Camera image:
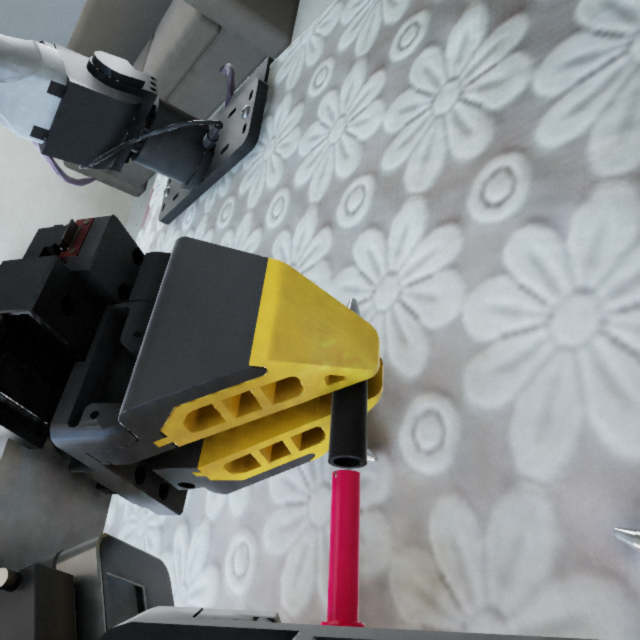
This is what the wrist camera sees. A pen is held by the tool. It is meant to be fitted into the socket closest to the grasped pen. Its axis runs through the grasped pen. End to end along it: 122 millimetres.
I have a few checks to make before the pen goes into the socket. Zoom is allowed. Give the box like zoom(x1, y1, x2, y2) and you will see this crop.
zoom(270, 450, 410, 590)
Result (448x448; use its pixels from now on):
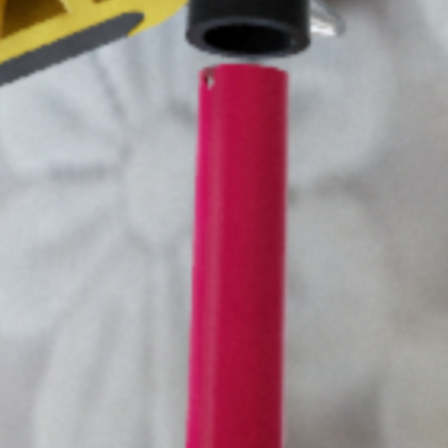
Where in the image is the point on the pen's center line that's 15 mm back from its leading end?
(240,264)
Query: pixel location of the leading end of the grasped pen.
(244,73)
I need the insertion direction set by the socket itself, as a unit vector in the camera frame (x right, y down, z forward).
[0.06, -0.82, 0.57]
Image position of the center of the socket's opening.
(247,39)
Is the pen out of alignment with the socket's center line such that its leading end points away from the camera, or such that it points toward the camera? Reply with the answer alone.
toward
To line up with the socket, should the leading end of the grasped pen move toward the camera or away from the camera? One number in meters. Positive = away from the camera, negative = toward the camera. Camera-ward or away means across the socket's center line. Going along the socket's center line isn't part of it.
0.0003
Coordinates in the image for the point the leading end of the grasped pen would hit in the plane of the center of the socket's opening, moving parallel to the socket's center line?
(245,38)
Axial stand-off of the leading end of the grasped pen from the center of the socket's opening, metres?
0.0031 m
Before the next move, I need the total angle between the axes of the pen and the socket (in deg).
7 degrees
